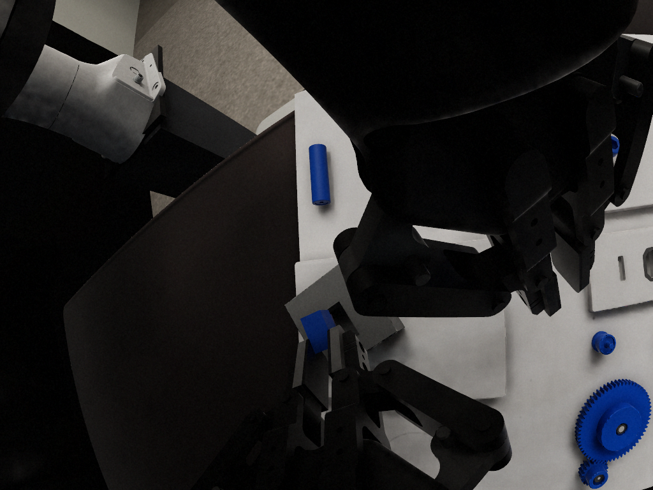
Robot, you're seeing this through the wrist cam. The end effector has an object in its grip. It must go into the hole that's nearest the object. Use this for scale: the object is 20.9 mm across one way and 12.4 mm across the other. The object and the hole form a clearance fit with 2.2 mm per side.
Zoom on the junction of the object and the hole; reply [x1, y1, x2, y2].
[280, 290, 380, 390]
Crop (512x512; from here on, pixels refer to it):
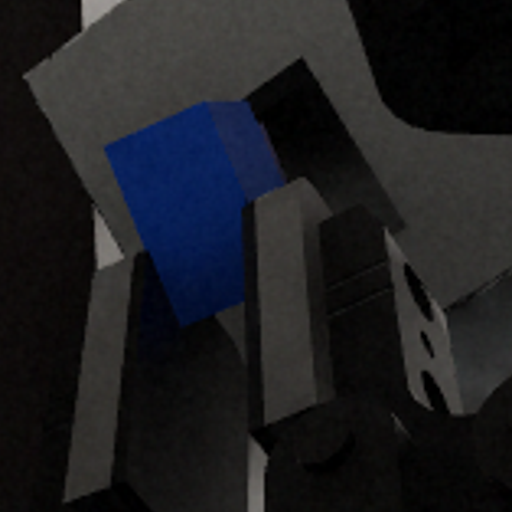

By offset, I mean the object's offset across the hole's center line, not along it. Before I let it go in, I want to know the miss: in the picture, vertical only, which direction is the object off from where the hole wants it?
Down

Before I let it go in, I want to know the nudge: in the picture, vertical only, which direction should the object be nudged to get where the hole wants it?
Up

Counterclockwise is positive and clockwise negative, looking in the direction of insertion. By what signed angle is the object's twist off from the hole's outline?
-9°

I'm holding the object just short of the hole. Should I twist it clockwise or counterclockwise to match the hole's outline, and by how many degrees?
Counterclockwise, 9 degrees.

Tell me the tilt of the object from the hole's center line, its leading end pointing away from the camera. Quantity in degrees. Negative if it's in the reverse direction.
9

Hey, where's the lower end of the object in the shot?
(259, 200)

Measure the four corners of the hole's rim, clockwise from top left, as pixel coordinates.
(203, 126), (302, 56), (407, 226), (302, 293)

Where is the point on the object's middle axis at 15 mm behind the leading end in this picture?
(222, 208)

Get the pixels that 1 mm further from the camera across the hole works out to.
7.2

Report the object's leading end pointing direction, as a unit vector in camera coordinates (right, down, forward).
[0.29, 0.19, 0.94]

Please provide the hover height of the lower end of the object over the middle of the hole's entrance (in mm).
14

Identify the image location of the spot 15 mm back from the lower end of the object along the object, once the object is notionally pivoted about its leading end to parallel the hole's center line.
(202, 215)

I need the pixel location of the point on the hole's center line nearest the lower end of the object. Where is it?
(257, 187)

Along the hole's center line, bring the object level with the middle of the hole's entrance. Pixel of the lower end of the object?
(304, 188)
